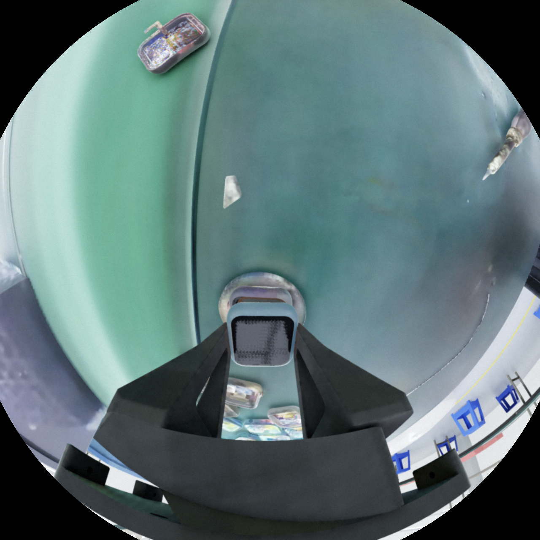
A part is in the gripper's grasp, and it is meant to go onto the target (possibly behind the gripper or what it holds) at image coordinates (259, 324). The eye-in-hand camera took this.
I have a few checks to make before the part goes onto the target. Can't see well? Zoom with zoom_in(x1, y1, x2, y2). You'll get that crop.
zoom_in(220, 270, 340, 390)
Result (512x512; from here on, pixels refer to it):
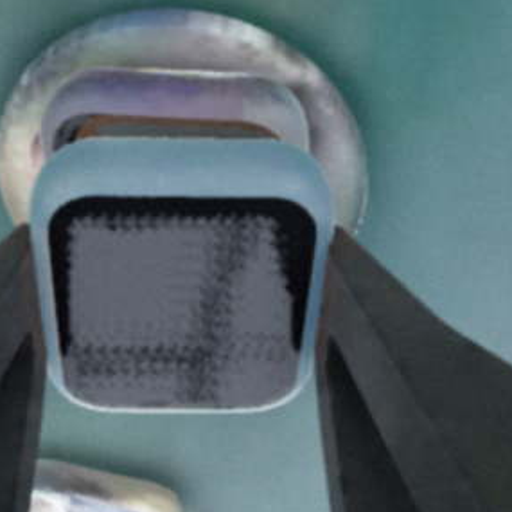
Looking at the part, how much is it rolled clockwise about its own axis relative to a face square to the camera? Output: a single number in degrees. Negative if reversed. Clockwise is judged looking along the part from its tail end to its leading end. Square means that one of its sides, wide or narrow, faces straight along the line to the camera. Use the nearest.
1
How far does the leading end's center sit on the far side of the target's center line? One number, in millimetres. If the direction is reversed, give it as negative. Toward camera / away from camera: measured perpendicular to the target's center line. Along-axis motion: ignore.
-0.5
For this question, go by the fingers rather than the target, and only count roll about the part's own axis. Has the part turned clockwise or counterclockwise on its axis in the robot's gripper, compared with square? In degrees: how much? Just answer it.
1° clockwise
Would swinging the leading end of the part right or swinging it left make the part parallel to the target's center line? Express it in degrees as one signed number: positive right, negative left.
8
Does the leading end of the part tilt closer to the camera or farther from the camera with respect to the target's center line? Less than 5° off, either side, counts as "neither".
neither
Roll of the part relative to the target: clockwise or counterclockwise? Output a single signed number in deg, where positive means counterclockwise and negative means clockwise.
-3
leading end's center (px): (180, 268)
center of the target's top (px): (170, 234)
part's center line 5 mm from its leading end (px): (180, 294)
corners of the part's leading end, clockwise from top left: (31, 131), (333, 134), (300, 371), (55, 370)
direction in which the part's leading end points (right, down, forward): [-0.04, -0.42, 0.91]
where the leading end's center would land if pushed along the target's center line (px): (186, 234)
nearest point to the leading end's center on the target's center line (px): (163, 267)
